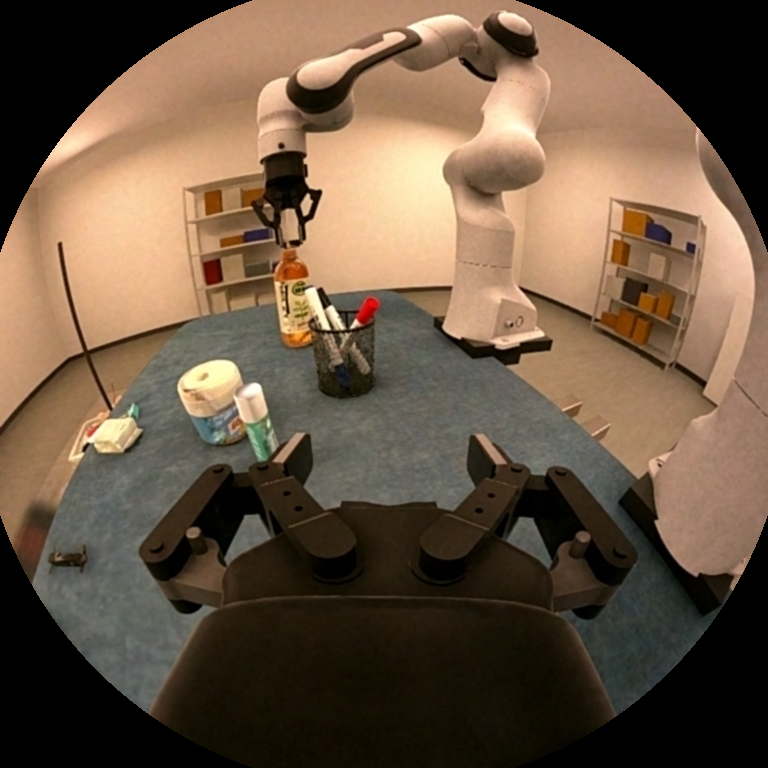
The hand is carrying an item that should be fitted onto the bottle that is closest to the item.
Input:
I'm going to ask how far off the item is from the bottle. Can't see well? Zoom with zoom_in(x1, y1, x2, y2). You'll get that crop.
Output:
zoom_in(240, 190, 340, 290)
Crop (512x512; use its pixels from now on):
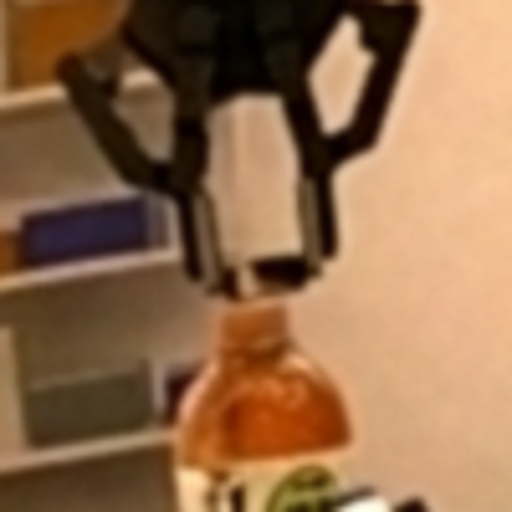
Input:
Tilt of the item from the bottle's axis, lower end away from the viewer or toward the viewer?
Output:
toward
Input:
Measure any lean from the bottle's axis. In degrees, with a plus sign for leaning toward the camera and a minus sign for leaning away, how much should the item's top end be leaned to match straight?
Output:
+6°
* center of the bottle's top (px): x=252, y=307
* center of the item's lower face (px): x=268, y=297
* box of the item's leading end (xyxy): [227, 289, 307, 305]
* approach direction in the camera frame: [0.01, 0.85, 0.52]
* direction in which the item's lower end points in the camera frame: [0.10, 0.89, 0.45]
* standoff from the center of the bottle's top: 2 mm
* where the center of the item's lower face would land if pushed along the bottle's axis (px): x=268, y=303
